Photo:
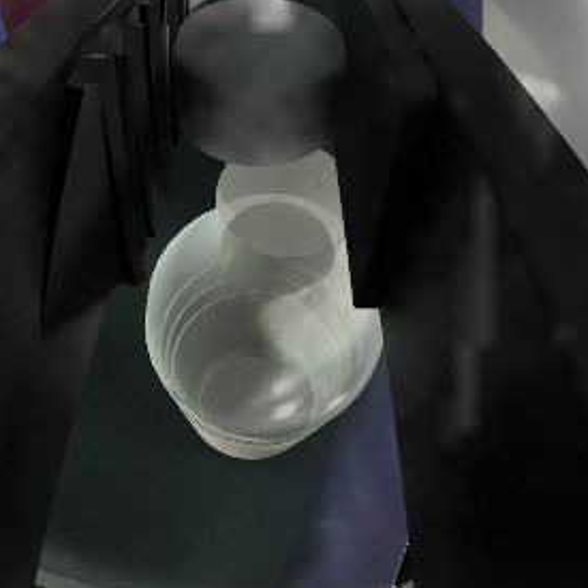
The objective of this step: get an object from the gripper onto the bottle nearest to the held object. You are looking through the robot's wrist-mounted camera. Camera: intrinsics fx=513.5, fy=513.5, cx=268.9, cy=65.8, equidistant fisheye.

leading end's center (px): x=256, y=111
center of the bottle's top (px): x=286, y=194
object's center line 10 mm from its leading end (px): x=259, y=59
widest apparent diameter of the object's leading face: 160 px
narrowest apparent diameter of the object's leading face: 108 px
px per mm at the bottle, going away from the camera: 5.4
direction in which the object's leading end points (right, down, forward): [-0.05, 0.80, 0.60]
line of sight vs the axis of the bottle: 32°
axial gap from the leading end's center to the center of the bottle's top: 8.6 mm
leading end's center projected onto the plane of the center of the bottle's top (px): x=254, y=145

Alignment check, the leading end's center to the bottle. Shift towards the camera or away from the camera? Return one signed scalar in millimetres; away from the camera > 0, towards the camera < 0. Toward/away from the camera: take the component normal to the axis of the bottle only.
-9.1

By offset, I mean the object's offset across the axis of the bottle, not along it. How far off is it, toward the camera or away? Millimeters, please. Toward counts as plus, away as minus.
-9.1 mm

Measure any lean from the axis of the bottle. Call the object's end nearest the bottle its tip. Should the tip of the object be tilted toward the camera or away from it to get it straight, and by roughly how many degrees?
Away from the camera, 7°

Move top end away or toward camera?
toward
